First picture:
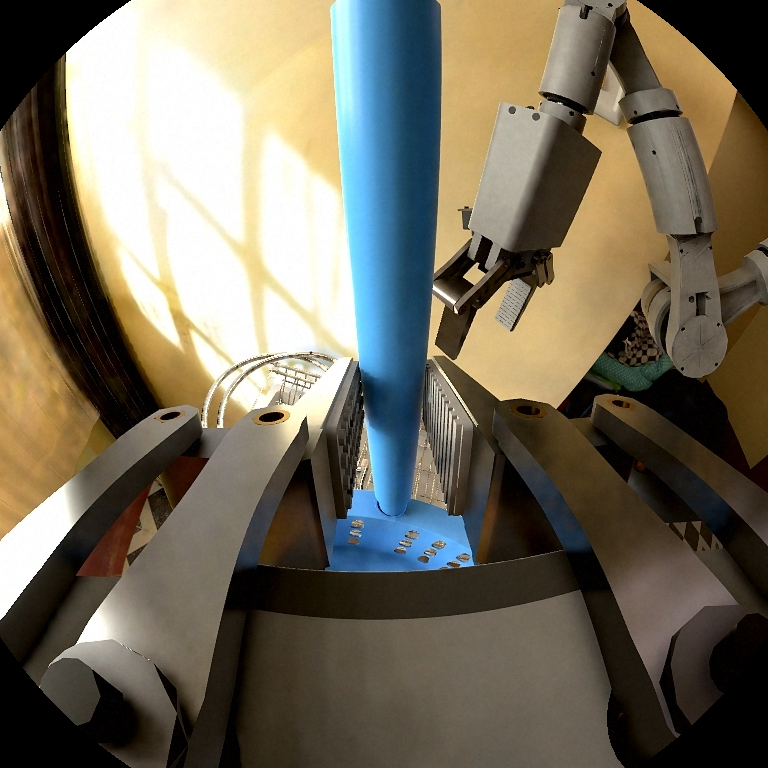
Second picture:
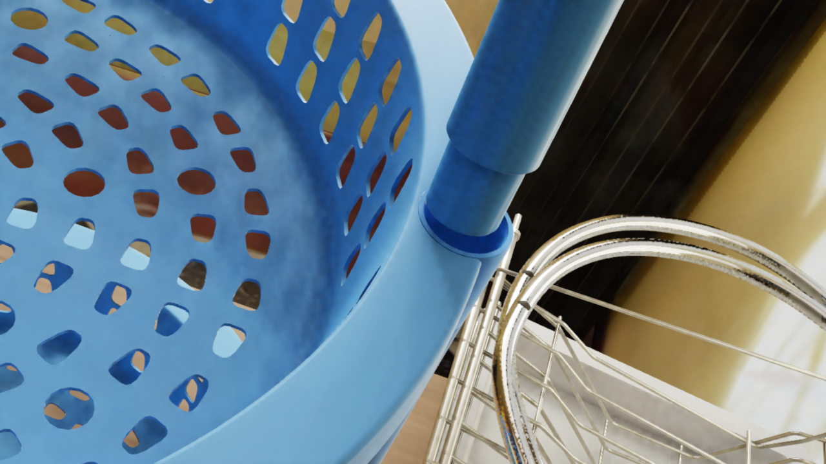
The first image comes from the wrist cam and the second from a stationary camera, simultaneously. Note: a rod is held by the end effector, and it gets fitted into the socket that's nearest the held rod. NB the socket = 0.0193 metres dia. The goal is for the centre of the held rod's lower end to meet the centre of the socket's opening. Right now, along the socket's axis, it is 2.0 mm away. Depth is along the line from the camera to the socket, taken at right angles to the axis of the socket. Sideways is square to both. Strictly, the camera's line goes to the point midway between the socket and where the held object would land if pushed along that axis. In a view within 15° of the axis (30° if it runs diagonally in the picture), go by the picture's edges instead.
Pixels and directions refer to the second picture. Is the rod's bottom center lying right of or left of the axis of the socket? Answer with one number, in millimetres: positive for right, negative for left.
-1.6
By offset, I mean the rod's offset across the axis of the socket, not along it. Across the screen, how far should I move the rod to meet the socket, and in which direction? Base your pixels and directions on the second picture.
1.6 mm to the right
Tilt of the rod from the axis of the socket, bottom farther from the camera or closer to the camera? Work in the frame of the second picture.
Closer
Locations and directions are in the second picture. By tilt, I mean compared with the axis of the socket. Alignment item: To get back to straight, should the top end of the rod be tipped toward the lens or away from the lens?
The top end should be tipped 10° toward the lens.
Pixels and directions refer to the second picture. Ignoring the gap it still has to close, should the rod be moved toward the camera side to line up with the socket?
No
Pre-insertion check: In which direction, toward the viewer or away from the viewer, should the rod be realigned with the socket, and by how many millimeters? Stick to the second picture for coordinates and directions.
Away from the viewer, 0.9 mm
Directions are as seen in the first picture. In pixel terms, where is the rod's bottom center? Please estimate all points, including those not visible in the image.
(393, 503)
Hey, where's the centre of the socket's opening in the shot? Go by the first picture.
(392, 501)
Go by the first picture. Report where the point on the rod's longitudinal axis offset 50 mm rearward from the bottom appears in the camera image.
(393, 465)
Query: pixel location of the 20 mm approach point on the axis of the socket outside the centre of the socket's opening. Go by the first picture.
(398, 489)
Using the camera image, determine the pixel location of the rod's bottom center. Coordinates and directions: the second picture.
(461, 211)
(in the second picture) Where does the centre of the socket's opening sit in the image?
(466, 218)
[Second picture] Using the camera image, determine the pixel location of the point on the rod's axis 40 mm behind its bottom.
(535, 54)
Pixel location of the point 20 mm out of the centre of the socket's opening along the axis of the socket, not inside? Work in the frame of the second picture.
(499, 155)
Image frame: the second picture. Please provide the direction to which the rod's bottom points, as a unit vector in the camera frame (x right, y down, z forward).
[-0.33, 0.76, 0.56]
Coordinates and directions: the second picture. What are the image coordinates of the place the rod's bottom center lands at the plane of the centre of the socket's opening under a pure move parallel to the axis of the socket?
(458, 217)
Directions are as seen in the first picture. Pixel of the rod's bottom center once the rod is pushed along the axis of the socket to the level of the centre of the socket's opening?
(392, 504)
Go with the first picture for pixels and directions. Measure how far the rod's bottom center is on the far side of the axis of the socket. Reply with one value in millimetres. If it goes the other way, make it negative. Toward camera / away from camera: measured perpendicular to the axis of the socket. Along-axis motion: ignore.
-1.5
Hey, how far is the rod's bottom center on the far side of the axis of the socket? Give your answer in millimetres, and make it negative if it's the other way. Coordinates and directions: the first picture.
-1.5
